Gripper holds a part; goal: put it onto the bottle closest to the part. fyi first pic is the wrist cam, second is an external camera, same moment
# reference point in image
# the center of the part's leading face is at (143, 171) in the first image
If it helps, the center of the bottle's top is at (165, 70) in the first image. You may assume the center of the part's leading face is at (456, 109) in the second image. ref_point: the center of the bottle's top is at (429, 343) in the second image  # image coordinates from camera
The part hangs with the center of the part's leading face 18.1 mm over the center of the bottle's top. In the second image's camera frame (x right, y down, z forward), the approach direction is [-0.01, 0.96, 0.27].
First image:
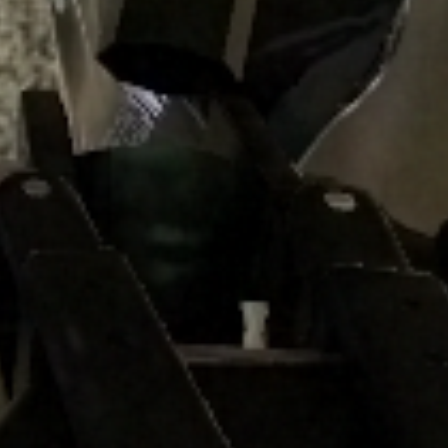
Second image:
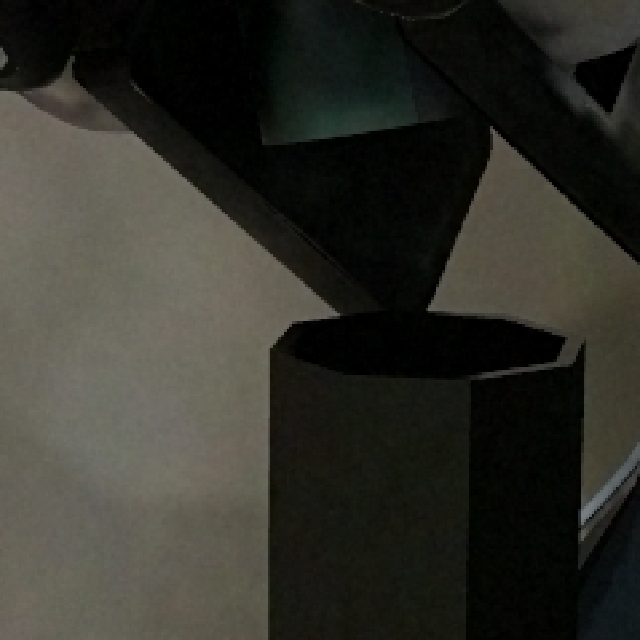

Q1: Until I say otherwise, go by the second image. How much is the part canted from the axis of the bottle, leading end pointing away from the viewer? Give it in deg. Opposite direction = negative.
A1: -7
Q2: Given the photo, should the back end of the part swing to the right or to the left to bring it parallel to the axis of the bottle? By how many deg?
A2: right, 11 degrees
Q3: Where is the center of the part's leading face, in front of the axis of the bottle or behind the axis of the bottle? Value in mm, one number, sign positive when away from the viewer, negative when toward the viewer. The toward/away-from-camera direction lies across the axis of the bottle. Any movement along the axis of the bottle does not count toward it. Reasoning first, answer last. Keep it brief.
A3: The second image: leading end at (456, 109), bottle at (429, 343)
The first image: leading end at (143, 171), bottle at (165, 70)
Let g be the gap along the axis, d the offset away from the second image's camera, and s the offset to the right in the second image
s ≈ 1.7 mm
In the second image it looks 18.3 mm out along the axis: 0.98 g + 0.22 d = 18.3
In the first image it looks 0.1 mm across the axis (right is positive): 0.55 d - 0.84 s = 0.1
Solving: g = 18.0 mm, d = 2.8 mm
So: 2.8
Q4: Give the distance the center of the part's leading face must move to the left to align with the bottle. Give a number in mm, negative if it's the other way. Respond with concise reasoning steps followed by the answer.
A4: Leading end at (456, 109), bottle at (429, 343)
Gap along the axis ≈ 18.1 mm
Pushed straight on, it lands at (451, 335)
Its miss has a component of 21.8 px to the right
Scale that way ≈ 12.65 px/mm
Offset = 21.8 / 12.65 = 1.7 mm
So: 1.7
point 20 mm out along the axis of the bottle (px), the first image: (141, 176)
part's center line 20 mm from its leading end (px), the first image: (146, 287)
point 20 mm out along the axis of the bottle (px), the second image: (434, 90)
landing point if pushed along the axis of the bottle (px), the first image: (164, 77)
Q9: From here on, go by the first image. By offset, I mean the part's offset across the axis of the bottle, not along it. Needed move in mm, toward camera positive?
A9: 3.4 mm
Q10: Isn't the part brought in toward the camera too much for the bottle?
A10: No
